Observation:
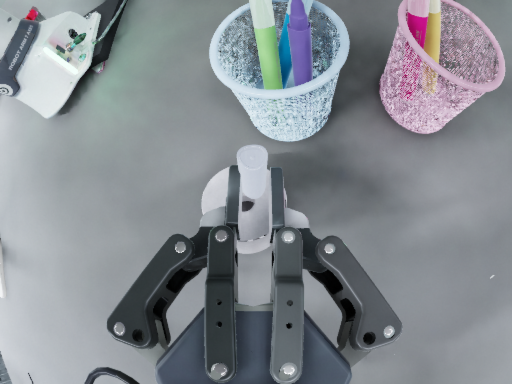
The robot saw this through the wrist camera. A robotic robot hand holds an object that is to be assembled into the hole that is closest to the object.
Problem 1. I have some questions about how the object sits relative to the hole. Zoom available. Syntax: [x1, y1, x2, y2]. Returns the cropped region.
[210, 120, 320, 230]
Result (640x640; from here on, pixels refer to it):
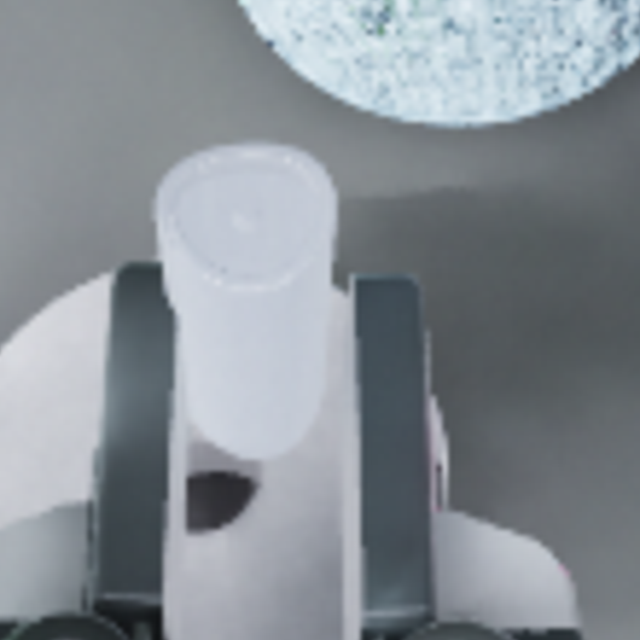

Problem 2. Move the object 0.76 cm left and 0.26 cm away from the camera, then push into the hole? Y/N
Yes. It's already straight, so go ahead.

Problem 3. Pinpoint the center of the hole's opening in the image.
(195, 463)

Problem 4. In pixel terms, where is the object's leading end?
(253, 392)

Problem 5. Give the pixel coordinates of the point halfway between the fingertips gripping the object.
(254, 319)

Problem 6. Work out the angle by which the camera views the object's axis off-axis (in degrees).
27 degrees

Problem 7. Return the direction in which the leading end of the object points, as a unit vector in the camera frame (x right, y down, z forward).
[0.01, 0.43, 0.90]

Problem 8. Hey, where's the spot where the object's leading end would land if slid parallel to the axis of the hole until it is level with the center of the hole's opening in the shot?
(261, 473)

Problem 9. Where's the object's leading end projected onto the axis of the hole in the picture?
(179, 381)
